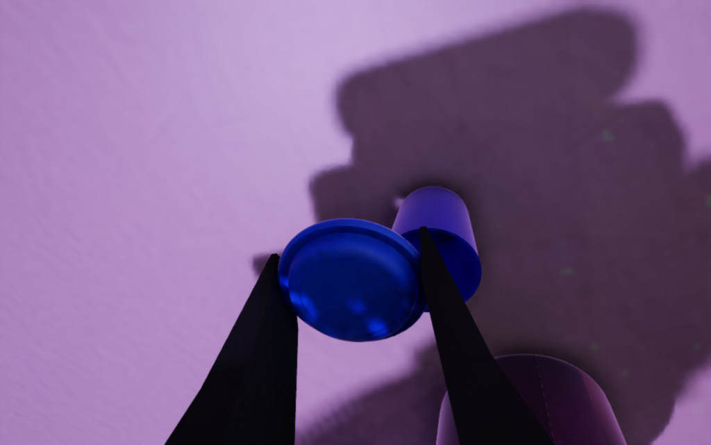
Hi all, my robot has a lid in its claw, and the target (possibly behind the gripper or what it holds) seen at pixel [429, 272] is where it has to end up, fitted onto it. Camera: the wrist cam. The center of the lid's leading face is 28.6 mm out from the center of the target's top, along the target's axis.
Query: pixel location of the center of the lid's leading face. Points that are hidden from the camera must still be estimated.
[354, 280]
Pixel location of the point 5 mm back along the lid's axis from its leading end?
[350, 293]
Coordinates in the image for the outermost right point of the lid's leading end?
[430, 292]
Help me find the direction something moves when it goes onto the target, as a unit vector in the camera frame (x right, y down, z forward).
[0.15, -0.49, 0.86]
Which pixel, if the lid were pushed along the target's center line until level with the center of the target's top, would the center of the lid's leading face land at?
[368, 224]
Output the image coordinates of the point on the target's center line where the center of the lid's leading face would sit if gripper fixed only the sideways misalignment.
[425, 334]
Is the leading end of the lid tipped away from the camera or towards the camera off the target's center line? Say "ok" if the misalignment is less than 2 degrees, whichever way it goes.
towards
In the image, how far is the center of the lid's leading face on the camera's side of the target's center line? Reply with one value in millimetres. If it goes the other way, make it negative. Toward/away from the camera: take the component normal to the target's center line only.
13.3
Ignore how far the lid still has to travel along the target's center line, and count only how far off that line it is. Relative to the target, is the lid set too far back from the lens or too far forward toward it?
Too far forward toward the lens, 13.3 mm.
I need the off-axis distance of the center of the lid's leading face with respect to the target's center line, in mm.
24.0 mm
